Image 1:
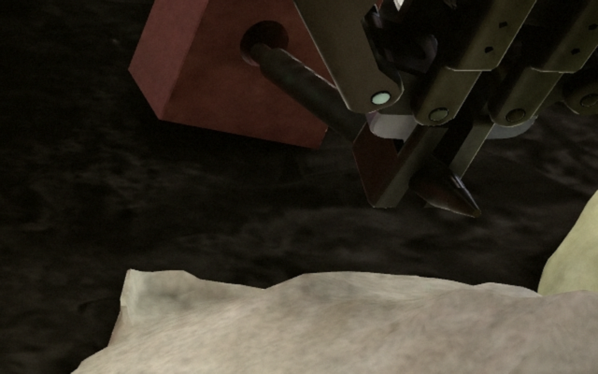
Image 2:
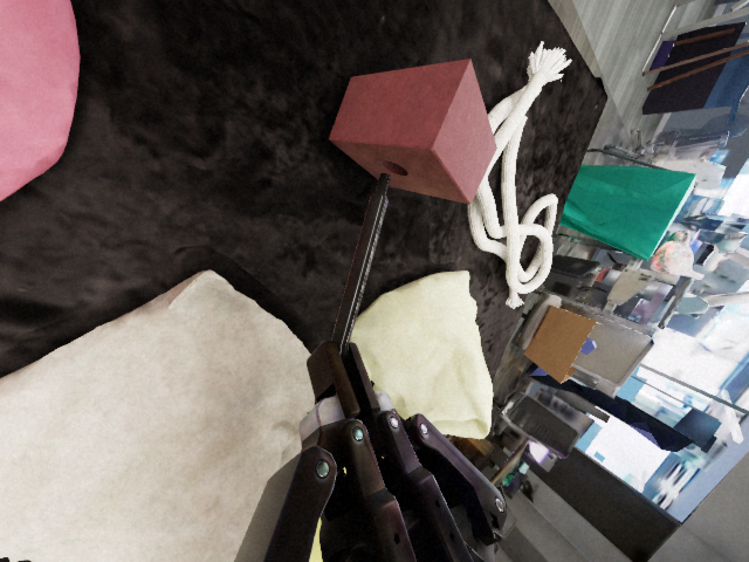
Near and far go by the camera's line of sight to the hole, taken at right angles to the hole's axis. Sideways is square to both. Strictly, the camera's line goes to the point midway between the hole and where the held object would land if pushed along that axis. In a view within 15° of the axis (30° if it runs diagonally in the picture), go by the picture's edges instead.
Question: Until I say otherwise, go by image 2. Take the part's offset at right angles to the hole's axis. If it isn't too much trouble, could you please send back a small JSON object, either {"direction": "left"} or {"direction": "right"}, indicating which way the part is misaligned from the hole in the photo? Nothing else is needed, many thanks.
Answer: {"direction": "left"}
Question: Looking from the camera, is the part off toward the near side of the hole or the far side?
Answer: Near side
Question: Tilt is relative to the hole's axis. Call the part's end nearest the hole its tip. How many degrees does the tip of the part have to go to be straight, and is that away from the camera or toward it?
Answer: 10°, toward the camera
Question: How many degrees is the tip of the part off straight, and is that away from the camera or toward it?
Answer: 10°, away from the camera
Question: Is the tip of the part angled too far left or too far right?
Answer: Too far left
